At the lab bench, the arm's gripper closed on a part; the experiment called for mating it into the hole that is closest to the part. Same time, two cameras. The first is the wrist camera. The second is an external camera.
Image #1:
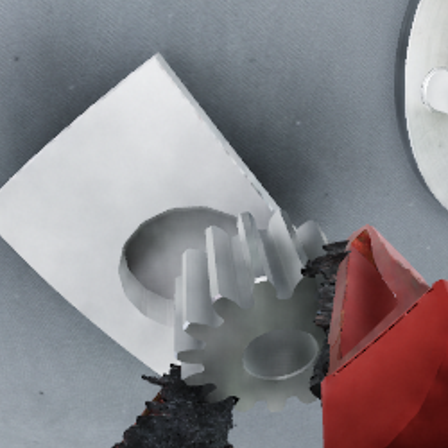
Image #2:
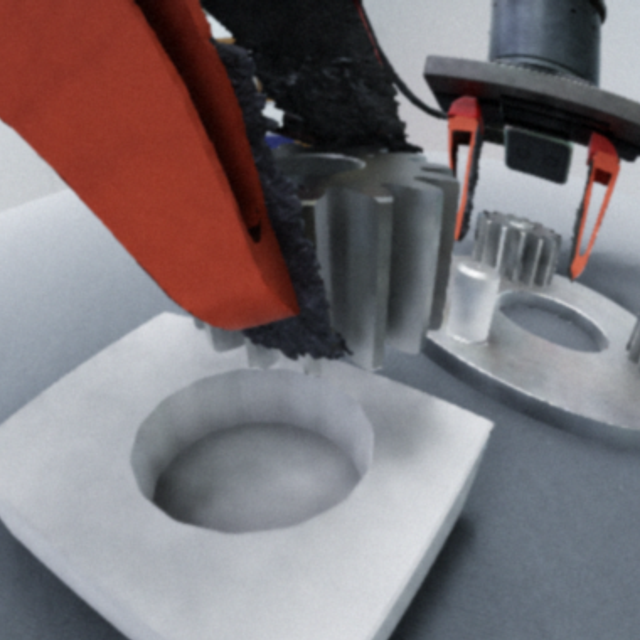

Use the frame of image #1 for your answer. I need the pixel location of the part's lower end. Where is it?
(261, 282)

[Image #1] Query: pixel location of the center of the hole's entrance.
(192, 273)

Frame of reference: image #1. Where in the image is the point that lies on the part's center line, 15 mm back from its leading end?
(271, 323)

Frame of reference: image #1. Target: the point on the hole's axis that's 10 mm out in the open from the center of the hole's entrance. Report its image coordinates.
(195, 293)

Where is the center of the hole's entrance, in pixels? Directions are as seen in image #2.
(250, 434)

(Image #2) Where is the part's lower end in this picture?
(317, 303)

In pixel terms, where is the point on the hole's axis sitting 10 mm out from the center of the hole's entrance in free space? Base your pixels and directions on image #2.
(244, 388)

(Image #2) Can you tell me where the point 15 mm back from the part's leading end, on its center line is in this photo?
(313, 223)

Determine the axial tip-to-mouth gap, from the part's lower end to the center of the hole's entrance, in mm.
19 mm

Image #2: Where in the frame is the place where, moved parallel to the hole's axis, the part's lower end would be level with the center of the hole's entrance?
(317, 390)

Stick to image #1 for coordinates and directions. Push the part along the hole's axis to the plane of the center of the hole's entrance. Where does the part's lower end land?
(247, 246)

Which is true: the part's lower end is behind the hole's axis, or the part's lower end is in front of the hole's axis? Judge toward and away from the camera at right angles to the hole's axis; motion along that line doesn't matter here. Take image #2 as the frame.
Behind

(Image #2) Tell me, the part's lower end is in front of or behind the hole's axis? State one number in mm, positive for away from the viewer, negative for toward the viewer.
13

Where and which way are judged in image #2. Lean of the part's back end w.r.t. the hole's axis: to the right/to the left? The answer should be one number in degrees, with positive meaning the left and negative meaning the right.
2

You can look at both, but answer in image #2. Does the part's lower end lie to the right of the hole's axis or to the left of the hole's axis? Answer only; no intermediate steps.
Right

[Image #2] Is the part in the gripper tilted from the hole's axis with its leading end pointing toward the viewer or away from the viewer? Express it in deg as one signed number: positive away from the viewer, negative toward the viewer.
4

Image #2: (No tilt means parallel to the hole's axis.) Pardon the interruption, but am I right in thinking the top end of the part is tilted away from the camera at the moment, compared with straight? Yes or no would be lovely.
No
